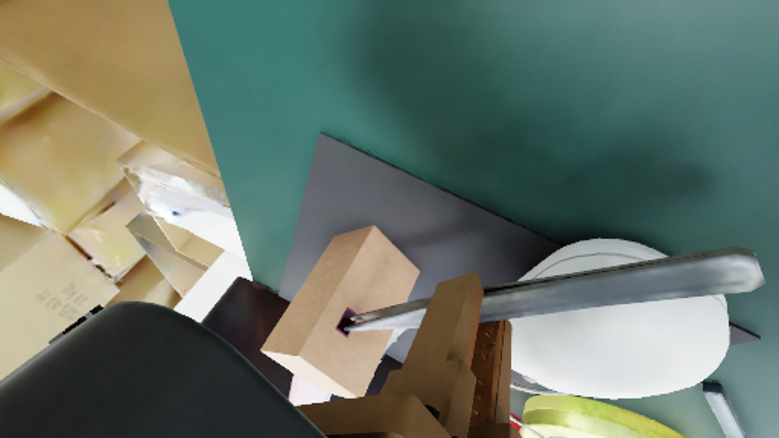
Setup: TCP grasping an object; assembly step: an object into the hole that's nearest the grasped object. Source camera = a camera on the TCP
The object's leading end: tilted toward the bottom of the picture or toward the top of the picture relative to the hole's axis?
Down

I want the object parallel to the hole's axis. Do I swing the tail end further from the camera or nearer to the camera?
Nearer

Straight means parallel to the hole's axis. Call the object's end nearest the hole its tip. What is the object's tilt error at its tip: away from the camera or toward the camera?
The tip is off by 4° toward the camera.

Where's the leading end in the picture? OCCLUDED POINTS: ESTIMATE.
(348, 323)

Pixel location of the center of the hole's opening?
(347, 322)

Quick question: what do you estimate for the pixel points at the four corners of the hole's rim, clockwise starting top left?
(347, 308), (357, 316), (347, 335), (336, 327)

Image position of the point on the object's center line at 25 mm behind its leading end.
(388, 317)

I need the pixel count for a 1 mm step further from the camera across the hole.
1.9

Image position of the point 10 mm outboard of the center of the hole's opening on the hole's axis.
(361, 322)

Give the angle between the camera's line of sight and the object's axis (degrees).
39

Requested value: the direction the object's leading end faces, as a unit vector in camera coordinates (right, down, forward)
[-0.70, 0.27, 0.66]

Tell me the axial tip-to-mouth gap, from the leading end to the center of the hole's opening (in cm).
0.05

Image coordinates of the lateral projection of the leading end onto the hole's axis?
(347, 322)

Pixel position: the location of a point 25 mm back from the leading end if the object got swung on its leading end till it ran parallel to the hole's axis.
(385, 324)

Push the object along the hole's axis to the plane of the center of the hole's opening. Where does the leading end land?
(347, 323)
